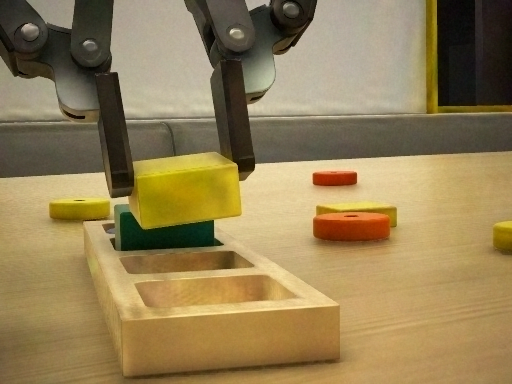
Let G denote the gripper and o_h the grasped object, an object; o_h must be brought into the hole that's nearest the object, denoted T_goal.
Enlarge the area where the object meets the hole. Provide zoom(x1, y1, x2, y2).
zoom(40, 50, 310, 320)
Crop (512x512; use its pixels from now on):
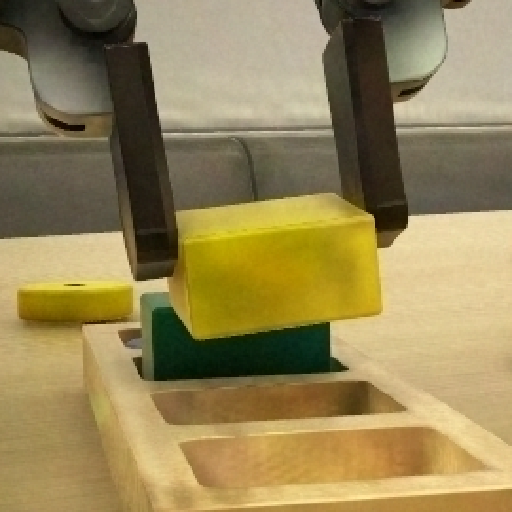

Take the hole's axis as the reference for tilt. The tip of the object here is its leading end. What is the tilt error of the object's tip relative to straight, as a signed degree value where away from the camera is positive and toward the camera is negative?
+6°

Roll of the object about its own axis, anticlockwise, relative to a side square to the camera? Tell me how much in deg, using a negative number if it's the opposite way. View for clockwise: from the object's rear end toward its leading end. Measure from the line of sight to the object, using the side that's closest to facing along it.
9

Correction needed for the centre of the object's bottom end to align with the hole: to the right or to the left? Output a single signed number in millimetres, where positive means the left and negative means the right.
0.3

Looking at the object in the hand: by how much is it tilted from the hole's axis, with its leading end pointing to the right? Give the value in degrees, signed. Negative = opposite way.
4

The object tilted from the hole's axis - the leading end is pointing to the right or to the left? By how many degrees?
4° right

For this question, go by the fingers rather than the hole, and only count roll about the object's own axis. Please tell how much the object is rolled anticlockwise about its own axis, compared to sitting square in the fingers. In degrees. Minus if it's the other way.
1

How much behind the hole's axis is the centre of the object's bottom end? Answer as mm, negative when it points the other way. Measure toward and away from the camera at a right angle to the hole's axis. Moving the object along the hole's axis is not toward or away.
0.4
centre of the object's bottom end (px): (273, 311)
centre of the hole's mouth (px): (273, 400)
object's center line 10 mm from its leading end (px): (267, 253)
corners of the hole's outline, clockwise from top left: (147, 390), (366, 379), (412, 411), (166, 426)

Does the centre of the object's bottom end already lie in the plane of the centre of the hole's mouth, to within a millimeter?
no
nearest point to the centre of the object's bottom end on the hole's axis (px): (271, 311)
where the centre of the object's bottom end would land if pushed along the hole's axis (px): (275, 400)
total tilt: 7°
